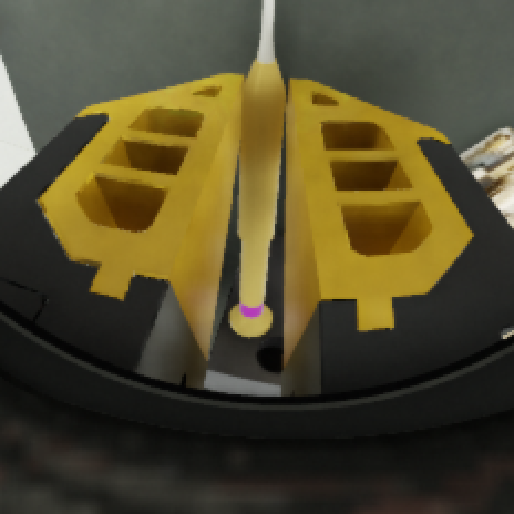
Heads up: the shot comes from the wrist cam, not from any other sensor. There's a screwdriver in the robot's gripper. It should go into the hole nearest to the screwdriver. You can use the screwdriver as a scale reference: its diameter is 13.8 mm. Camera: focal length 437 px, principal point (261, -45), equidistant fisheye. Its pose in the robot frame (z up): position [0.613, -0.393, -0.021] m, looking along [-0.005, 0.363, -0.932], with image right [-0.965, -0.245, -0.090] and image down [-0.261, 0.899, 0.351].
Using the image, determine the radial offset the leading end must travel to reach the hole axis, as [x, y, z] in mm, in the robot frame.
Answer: [-11.3, -1.5, 8.2]

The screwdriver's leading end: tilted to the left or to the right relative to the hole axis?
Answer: Right

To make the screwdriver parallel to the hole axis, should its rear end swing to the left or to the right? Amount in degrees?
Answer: Right, 7 deg

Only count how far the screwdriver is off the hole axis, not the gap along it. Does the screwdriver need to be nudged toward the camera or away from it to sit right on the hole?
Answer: Toward it

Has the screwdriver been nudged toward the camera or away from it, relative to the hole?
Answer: Away from it

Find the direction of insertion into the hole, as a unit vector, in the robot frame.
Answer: [-0.13, 0.99, 0.00]

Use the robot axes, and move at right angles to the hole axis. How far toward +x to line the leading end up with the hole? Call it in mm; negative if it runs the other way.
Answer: -11.3

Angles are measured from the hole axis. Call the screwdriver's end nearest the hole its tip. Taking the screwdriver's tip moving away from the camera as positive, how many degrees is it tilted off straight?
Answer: -9°

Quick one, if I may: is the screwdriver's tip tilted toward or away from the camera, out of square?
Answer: Toward

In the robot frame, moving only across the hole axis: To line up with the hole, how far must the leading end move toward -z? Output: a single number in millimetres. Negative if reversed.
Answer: -8.2

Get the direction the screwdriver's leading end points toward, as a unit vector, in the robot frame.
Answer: [-0.21, 0.96, 0.17]

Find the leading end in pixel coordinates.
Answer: (250, 322)

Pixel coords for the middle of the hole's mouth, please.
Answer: (278, 354)

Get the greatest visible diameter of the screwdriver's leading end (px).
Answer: 42 px

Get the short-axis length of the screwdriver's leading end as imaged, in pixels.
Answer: 32 px

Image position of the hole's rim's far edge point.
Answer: (285, 337)

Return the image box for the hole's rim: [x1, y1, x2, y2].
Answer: [256, 336, 300, 373]

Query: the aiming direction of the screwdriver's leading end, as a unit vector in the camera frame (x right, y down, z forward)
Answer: [-0.04, 0.98, 0.19]

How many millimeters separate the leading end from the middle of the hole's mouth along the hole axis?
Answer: Can't tell exactly at this size: probably 4 to 22 mm. A closer look would settle it.

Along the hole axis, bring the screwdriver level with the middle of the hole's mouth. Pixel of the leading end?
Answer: (247, 331)

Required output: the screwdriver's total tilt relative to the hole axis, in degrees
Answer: 11 deg
